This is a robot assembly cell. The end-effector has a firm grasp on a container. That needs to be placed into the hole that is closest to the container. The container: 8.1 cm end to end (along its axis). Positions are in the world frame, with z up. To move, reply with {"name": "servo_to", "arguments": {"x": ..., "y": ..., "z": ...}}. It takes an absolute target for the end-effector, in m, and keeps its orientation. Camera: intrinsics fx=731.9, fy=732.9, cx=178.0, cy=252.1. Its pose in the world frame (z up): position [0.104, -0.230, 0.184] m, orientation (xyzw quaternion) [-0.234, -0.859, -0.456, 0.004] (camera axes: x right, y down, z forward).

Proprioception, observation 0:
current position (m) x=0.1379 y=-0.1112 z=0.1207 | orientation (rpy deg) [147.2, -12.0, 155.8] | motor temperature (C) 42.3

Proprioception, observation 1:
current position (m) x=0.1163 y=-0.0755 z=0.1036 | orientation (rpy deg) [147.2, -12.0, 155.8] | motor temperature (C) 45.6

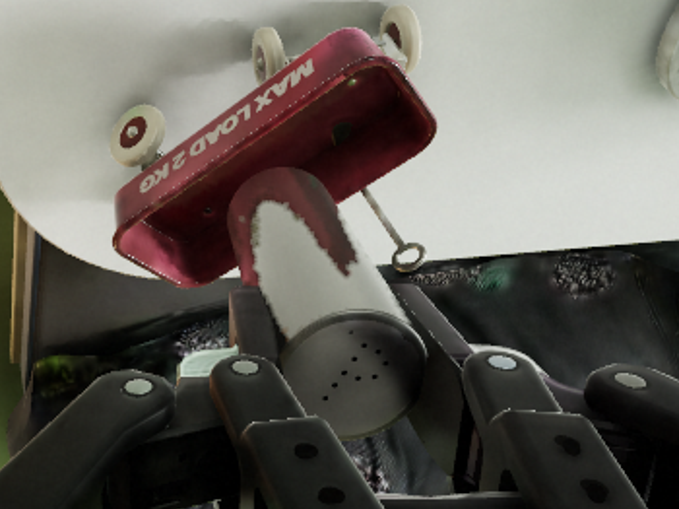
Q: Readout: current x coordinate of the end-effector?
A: 0.1163 m
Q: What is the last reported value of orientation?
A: [147.2, -12.0, 155.8]
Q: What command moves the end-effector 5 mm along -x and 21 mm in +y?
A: {"name": "servo_to", "arguments": {"x": 0.1113, "y": -0.0545, "z": 0.1036}}
